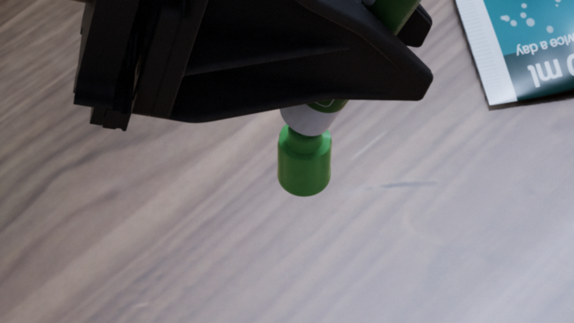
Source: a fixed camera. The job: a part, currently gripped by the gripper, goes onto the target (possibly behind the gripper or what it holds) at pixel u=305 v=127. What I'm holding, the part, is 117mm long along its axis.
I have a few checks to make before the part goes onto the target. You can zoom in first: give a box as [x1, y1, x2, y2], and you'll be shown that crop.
[240, 80, 340, 180]
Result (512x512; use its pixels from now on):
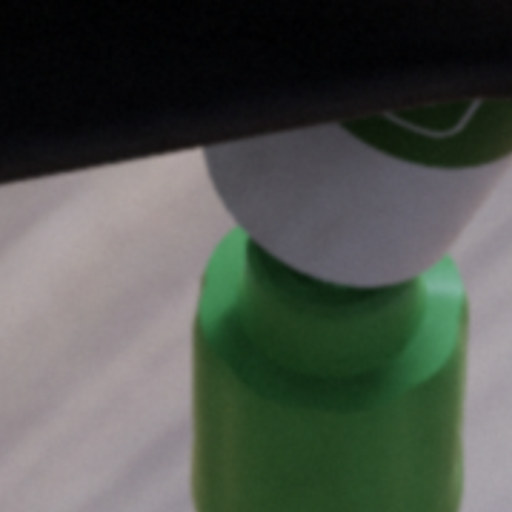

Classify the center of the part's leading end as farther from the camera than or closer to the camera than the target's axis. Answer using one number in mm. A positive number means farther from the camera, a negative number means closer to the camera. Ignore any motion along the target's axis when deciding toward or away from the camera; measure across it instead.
0.0

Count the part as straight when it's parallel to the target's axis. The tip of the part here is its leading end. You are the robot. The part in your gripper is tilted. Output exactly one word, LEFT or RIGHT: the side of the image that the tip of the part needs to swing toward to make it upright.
RIGHT

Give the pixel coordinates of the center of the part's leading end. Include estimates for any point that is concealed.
(332, 169)

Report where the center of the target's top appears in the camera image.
(333, 241)

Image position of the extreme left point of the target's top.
(245, 239)

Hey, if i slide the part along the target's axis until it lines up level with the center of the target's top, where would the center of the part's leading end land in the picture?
(330, 241)
